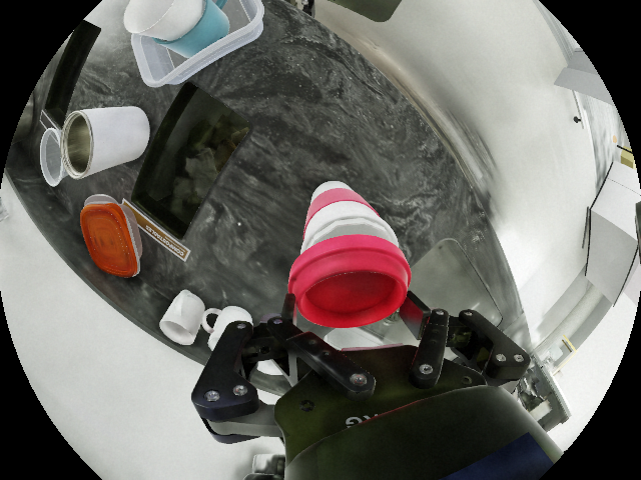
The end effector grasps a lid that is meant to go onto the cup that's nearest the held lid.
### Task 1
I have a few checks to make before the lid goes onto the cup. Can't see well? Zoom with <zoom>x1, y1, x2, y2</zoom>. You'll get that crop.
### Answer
<zoom>230, 170, 440, 380</zoom>
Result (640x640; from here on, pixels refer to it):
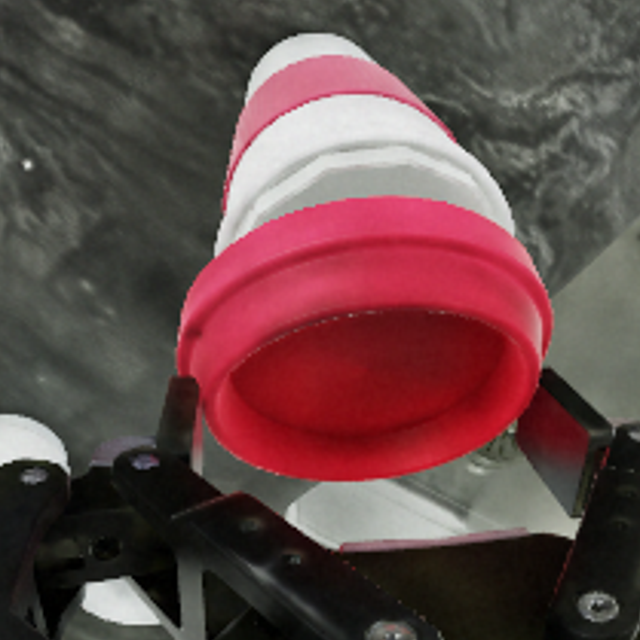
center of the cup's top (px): x=374, y=292
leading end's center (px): x=363, y=332
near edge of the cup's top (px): x=340, y=165
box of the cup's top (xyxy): [229, 160, 510, 397]
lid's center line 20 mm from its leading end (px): x=373, y=399
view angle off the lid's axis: 53°
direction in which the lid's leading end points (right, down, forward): [-0.03, -0.67, 0.74]
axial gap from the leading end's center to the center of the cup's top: 21.7 mm
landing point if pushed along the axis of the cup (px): x=351, y=284
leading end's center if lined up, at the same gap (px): x=388, y=341
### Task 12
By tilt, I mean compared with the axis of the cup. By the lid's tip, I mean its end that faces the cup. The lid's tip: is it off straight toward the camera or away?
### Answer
Toward, by 13°.
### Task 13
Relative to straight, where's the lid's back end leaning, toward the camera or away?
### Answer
It's leaning away from the camera.
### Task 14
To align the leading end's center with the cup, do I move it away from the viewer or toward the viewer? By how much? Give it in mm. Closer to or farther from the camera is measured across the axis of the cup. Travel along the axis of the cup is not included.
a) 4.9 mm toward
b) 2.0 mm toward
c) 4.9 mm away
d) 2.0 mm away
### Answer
c
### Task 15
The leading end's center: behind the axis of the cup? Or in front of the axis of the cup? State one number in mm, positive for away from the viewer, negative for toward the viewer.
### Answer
-4.9
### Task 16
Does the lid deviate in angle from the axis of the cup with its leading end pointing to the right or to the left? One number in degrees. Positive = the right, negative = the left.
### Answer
5
